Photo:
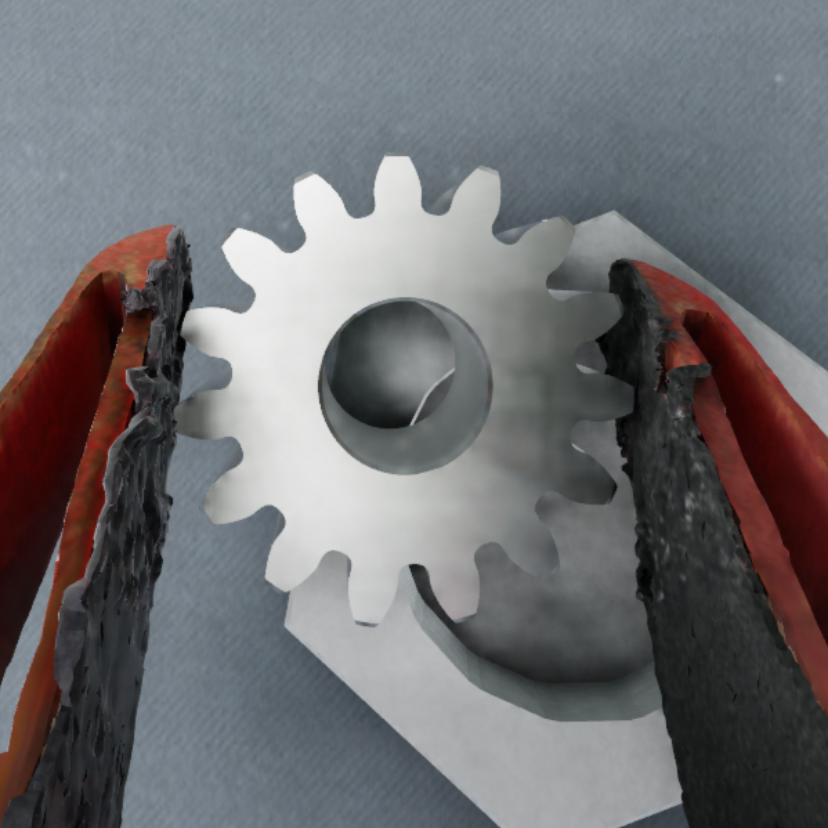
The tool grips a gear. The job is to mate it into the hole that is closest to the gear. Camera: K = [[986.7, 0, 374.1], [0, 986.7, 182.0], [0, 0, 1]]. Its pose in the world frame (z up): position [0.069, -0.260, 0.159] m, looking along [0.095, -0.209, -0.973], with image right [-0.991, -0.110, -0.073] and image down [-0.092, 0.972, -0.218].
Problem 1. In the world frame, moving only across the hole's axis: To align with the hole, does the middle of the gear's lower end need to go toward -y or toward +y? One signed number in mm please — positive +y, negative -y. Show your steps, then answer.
Move to the right ≈ 21.3 mm, along [-0.99, -0.11, 0.00]
Move toward the bottom of the picture ≈ 17.1 mm, along [-0.11, 0.99, 0.00]
y: 21.3 × -0.11 + 17.1 × 0.99 = 14.6 mm
So: 14.6

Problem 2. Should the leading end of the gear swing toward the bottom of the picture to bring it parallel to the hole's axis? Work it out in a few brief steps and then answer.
Leading end at (389, 361)
20 mm back along its center line: (401, 379)
If it were straight, that would be at (377, 353)
The difference has a component of 26.1 px toward the bottom of the picture
At about 10.63 px/mm, that's 26.1 / 10.63 = 2.5 mm
Its back end leans asin(2.5 / 20) = 7° that way, so its leading end points toward the top of the picture
So: yes

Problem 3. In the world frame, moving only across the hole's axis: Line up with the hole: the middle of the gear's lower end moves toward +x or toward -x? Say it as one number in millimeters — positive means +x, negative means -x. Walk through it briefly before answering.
Move to the right ≈ 21.3 mm, along [-0.99, -0.11, 0.00]
Move toward the bottom of the picture ≈ 17.1 mm, along [-0.11, 0.99, 0.00]
x: 21.3 × -0.99 + 17.1 × -0.11 = -23.0 mm
So: -23.0

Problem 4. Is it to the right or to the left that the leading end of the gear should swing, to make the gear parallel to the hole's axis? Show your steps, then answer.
Leading end at (389, 361)
20 mm back along its center line: (401, 379)
If it were straight, that would be at (377, 353)
The difference has a component of 23.7 px to the right
At about 10.44 px/mm, that's 23.7 / 10.44 = 2.3 mm
Its back end leans asin(2.3 / 20) = 7° that way, so its leading end points to the left
So: right

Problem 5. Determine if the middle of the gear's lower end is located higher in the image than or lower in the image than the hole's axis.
higher

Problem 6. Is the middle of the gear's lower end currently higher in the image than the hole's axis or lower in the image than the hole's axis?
higher

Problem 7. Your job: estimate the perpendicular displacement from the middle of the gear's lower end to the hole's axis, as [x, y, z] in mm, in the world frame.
[-23.0, 14.7, 0.0]

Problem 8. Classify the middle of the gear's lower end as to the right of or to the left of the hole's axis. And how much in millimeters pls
21.3 mm left

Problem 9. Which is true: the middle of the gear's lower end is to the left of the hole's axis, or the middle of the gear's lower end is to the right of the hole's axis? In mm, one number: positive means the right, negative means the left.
-21.3

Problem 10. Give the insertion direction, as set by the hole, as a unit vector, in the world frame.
[0.00, 0.00, -1.00]

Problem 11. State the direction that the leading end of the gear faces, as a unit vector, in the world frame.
[0.13, -0.11, -0.99]
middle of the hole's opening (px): (577, 514)
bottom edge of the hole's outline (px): (586, 724)
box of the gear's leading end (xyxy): [206, 178, 570, 548]
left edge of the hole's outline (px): (386, 513)
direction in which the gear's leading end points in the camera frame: [-0.04, 0.10, 0.99]

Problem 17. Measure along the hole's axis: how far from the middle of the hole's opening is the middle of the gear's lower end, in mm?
Hard to tell from nearly end-on: probably 0 to 12 mm. A side view would settle it.
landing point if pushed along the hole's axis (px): (391, 363)
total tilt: 10°
